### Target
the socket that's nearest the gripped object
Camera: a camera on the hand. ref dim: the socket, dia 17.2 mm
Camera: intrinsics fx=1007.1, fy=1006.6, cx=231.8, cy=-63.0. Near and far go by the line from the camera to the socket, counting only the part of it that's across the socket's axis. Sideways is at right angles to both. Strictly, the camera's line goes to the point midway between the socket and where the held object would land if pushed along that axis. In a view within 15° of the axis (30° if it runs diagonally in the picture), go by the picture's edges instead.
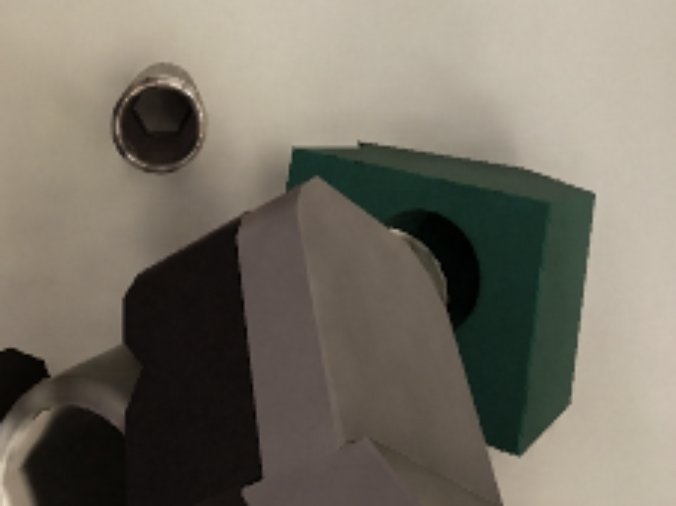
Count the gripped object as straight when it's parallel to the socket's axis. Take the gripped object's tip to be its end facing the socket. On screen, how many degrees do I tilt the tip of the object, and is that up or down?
5.3°, down
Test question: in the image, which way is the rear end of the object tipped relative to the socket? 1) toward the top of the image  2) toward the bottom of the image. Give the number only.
2
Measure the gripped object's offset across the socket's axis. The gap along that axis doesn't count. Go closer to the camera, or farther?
Farther.
